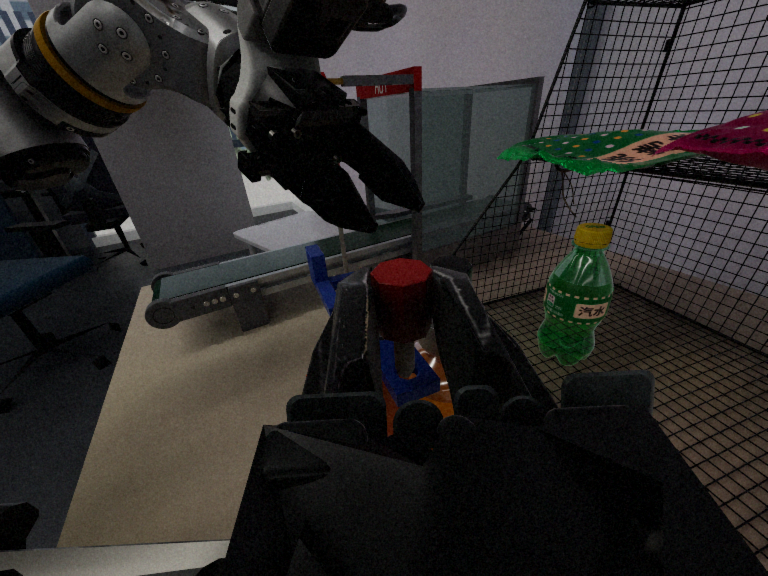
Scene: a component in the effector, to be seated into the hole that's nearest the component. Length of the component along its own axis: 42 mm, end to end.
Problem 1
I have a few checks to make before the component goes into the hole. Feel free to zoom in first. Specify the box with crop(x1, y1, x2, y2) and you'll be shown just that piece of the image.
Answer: crop(310, 310, 470, 470)
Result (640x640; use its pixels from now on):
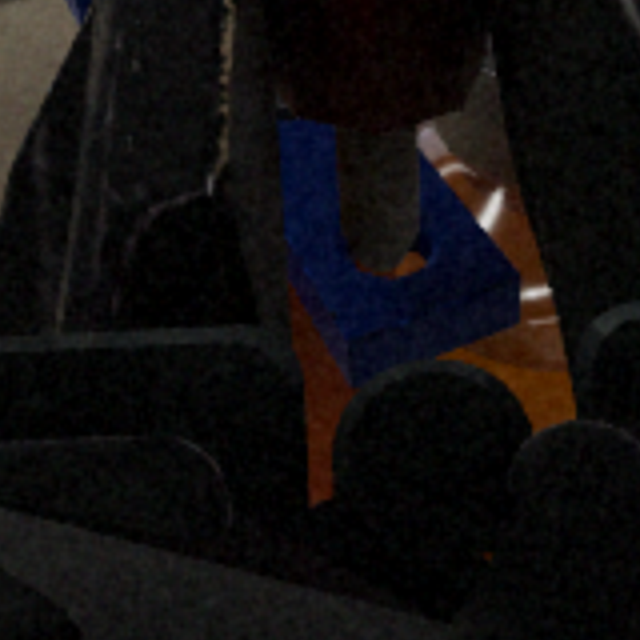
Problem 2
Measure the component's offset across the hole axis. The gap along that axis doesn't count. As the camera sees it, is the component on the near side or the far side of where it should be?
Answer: the near side
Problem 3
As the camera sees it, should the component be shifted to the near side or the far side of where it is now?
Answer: the far side
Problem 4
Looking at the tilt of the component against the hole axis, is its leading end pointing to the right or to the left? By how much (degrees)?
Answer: 0.1° left
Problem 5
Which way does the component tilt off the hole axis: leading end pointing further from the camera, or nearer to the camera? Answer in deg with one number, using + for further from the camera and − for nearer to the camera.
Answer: 0.5
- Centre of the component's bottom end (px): (381, 256)
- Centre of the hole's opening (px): (389, 238)
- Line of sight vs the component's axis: 44.4°
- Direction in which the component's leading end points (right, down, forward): [0.06, 0.86, 0.50]
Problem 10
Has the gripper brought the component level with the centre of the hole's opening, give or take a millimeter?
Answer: No
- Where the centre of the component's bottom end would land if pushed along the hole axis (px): (382, 297)
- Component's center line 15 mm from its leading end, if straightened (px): (375, 126)
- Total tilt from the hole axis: 0.6°
